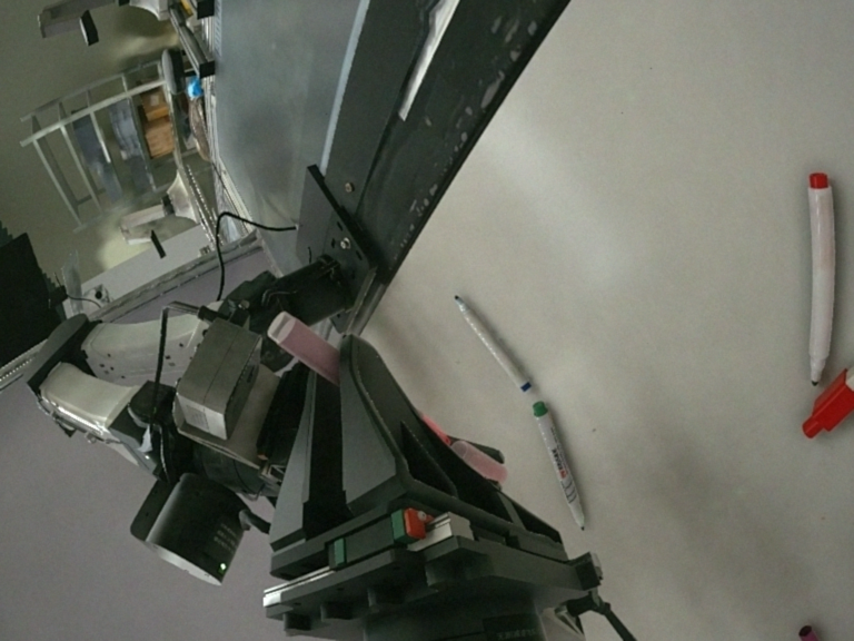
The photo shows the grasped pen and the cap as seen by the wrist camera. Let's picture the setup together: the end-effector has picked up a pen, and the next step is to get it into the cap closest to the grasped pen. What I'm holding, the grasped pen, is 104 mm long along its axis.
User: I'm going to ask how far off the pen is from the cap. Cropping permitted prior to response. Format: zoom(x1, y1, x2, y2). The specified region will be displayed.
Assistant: zoom(390, 400, 510, 520)
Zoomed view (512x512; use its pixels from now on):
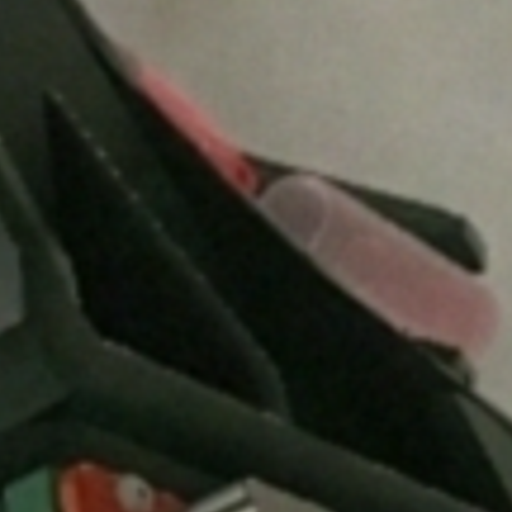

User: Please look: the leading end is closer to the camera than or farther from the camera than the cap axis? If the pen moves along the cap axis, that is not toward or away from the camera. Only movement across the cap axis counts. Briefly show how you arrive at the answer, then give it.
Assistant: Leading end at (250, 190), cap at (289, 218)
Gap along the axis ≈ 14.1 mm
Pushed straight in, it lands at (319, 235)
Its miss has a component of 34.3 px closer to the camera
Scale that way ≈ 5.79 px/mm
Offset = 34.3 / 5.79 = 5.9 mm
Answer: closer

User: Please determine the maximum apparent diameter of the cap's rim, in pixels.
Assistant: 86 px

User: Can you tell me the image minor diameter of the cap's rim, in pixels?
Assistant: 61 px

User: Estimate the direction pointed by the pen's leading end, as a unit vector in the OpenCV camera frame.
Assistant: [0.64, 0.58, 0.51]

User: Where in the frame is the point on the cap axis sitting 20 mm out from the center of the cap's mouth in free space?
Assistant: (189, 153)

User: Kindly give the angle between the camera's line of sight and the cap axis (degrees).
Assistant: 45 degrees
